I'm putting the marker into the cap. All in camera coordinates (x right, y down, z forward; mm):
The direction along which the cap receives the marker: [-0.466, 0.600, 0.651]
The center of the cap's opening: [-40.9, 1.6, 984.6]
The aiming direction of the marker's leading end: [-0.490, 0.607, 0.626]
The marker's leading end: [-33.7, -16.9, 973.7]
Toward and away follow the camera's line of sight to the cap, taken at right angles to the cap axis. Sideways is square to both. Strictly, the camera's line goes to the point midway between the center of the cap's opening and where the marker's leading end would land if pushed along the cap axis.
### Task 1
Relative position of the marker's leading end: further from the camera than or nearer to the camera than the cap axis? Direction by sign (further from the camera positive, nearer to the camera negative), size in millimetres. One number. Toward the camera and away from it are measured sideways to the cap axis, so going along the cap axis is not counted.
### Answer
4.3
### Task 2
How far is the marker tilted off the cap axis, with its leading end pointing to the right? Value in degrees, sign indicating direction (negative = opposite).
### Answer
-1
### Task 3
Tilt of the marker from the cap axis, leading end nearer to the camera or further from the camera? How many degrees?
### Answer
Nearer, 2°
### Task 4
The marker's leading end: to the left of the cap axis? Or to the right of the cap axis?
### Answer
Left
